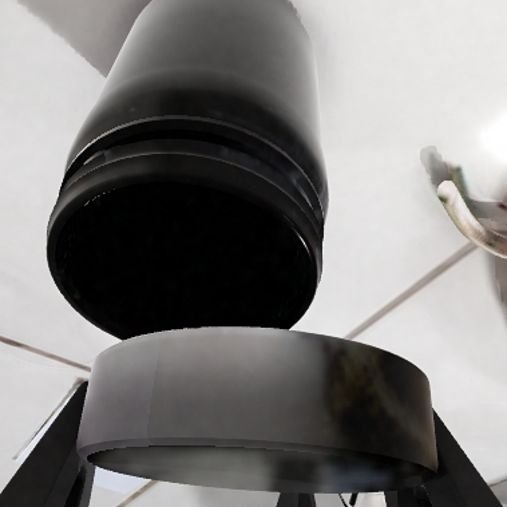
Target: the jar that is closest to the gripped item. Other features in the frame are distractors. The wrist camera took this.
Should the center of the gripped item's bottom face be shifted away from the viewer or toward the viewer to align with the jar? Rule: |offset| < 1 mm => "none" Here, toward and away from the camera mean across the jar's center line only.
toward
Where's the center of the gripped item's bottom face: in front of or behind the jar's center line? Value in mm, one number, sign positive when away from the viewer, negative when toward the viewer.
+7
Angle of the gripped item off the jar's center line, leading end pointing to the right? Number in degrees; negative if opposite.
-1
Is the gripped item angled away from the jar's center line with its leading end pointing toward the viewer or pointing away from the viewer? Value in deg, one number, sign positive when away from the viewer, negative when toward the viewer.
-16
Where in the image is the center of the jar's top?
(182, 281)
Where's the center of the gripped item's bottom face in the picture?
(258, 385)
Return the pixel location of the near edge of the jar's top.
(185, 171)
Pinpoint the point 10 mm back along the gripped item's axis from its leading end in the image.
(255, 437)
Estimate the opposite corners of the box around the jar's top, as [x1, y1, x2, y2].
[45, 172, 318, 357]
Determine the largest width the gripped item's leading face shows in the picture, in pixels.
335
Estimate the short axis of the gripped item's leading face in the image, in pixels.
93
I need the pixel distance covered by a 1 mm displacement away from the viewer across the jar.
3.1
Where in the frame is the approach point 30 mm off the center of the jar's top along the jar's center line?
(158, 409)
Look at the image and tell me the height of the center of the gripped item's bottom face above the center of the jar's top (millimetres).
19
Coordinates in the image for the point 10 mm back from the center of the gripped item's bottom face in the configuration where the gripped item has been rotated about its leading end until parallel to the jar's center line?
(256, 432)
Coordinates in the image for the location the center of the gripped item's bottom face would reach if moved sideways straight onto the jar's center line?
(168, 354)
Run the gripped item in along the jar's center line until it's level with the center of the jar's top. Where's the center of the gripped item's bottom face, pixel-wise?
(261, 312)
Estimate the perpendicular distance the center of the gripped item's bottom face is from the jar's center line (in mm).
19
